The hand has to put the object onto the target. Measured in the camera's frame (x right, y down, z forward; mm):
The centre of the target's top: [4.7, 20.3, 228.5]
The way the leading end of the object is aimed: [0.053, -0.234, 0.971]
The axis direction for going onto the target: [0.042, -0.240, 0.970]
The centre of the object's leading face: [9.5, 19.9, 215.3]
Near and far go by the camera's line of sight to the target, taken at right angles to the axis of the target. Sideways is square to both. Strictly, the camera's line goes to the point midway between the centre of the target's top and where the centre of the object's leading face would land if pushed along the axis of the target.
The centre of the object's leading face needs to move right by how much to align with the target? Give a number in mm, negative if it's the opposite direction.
-5.2
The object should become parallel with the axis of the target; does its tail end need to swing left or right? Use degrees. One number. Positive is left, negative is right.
-1
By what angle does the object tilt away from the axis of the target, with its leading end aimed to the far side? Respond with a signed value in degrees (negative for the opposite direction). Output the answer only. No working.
0
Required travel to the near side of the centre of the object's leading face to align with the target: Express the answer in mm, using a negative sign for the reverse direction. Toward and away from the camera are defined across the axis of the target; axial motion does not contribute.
-3.8
